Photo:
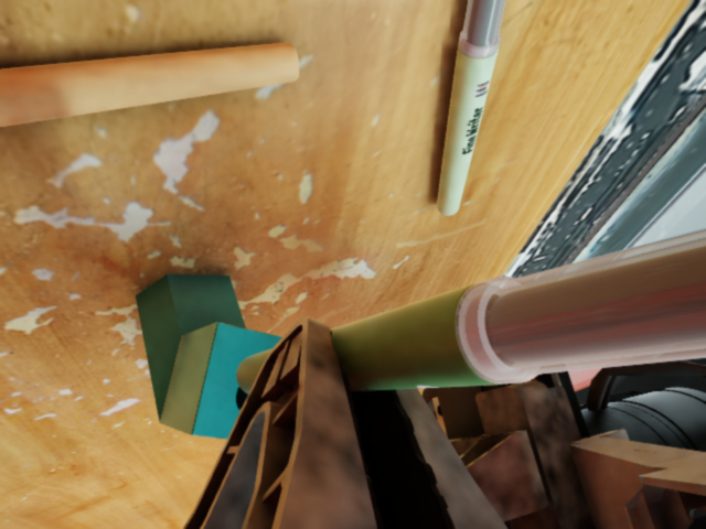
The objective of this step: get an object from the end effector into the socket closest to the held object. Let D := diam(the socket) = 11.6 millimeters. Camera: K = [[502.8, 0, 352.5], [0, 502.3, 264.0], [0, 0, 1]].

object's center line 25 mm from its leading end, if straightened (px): (294, 373)
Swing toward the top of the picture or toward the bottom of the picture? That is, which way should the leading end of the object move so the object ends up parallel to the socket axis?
up
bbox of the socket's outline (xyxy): [236, 375, 277, 419]
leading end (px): (253, 375)
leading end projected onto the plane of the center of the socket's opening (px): (235, 376)
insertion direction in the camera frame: [-0.50, 0.20, 0.84]
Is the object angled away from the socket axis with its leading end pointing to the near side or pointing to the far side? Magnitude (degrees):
1° to the near side
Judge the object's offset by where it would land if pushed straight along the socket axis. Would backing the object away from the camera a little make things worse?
No
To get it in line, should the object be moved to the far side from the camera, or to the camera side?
To the far side from the camera, 6 mm.
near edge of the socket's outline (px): (235, 397)
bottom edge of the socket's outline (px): (255, 419)
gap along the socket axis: 15 mm
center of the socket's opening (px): (257, 397)
